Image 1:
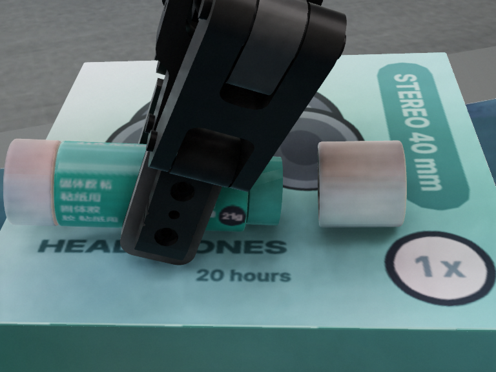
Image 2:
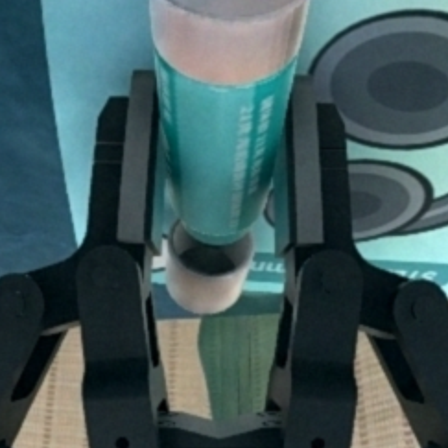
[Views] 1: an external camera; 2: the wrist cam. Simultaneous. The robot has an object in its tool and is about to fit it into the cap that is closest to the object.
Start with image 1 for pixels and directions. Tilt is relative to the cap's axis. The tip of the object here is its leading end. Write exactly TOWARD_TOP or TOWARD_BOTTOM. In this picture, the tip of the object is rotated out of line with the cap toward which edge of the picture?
TOWARD_BOTTOM
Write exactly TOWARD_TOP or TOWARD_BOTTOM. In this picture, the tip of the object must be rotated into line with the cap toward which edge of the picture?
TOWARD_TOP
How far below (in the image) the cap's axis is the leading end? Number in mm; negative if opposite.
2
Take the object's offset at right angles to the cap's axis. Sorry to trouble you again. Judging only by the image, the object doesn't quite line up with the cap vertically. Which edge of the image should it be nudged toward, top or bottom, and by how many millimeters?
Top, 2 mm
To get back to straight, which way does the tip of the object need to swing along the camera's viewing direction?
Toward the camera
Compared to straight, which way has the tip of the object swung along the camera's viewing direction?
Away from the camera
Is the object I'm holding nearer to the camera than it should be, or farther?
It's farther than it should be.
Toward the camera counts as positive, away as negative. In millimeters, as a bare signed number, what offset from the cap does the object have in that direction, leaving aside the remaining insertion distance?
-2
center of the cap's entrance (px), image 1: (318, 184)
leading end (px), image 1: (279, 191)
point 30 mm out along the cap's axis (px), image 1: (219, 185)
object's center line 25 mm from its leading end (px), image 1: (196, 188)
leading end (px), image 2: (217, 210)
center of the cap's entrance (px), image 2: (211, 240)
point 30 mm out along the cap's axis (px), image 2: (224, 176)
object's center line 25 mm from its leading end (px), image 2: (219, 160)
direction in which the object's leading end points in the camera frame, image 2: [-0.08, 0.51, 0.86]
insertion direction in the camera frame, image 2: [-0.17, 0.61, 0.78]
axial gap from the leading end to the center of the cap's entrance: 12 mm
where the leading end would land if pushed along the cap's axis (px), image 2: (212, 233)
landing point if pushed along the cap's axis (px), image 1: (318, 190)
